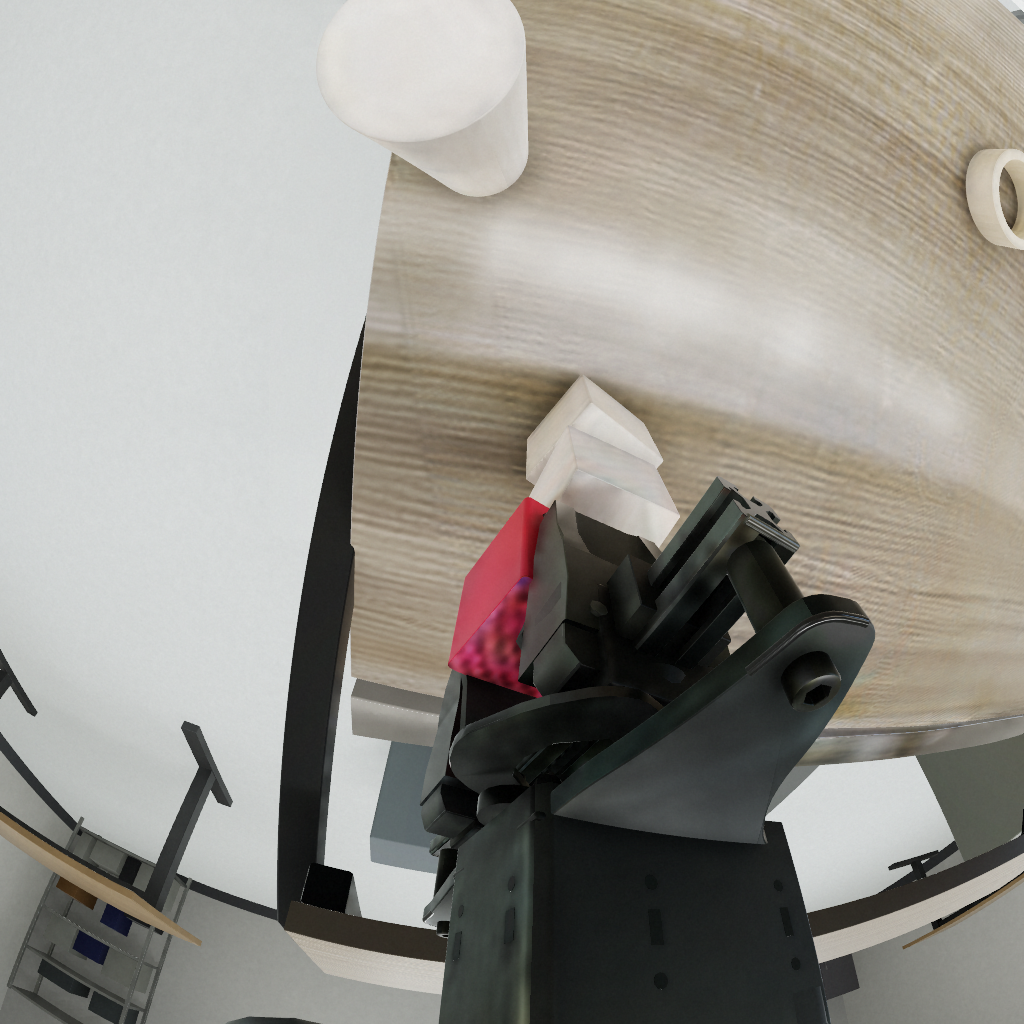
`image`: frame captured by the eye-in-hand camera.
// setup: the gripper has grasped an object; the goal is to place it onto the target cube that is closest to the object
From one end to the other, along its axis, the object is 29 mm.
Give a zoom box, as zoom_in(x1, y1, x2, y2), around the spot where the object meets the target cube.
zoom_in(340, 330, 790, 780)
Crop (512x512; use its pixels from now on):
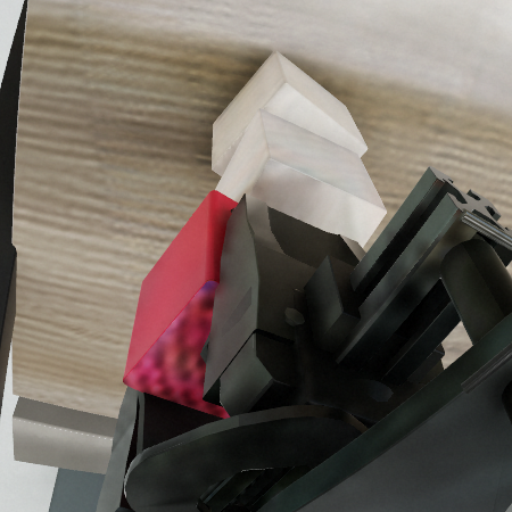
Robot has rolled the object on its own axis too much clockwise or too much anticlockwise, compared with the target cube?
clockwise
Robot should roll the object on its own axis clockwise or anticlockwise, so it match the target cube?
anticlockwise
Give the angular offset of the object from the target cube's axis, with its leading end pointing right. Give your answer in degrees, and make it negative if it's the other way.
0
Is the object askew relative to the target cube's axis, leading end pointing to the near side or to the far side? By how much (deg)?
0°
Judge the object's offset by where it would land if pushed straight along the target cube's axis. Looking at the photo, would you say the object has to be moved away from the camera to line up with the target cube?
No
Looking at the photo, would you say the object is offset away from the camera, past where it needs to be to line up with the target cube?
Yes
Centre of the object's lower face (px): (232, 270)
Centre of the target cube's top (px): (296, 241)
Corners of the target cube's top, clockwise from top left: (268, 157), (389, 212), (319, 311), (205, 269)
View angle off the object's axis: 36°
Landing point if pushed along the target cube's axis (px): (231, 257)
